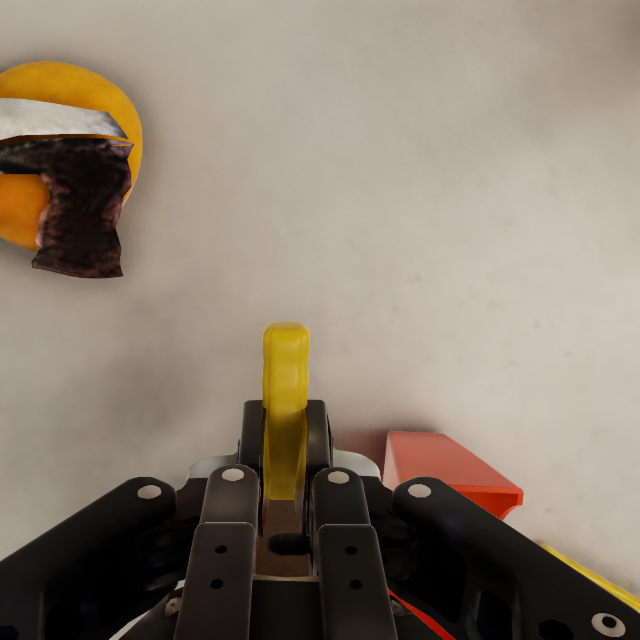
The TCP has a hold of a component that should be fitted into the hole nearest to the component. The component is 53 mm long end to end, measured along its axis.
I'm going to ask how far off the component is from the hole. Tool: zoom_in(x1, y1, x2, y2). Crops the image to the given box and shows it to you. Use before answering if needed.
zoom_in(90, 320, 410, 640)
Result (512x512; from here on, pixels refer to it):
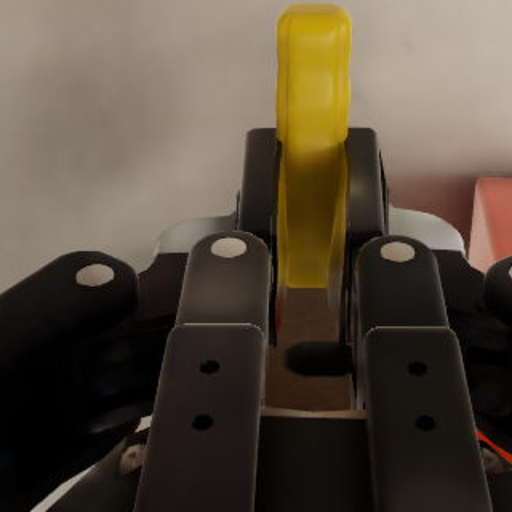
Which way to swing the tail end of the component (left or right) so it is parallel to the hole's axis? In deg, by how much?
right, 1°
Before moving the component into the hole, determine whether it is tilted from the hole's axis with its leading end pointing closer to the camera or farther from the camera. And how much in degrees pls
farther, 6°
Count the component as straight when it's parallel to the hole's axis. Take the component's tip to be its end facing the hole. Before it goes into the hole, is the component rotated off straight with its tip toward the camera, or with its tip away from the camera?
It's rotated with its tip away from the camera.
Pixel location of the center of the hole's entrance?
[322, 358]
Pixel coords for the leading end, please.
[308, 277]
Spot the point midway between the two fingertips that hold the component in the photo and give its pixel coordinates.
[309, 176]
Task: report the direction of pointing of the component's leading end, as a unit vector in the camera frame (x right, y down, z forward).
[-0.03, 0.96, 0.28]
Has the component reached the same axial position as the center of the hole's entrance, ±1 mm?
no
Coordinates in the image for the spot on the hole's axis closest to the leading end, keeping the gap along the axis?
[325, 278]
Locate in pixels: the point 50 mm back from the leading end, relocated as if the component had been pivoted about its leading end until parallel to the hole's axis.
[316, 17]
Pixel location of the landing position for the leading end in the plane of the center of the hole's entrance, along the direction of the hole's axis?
[306, 357]
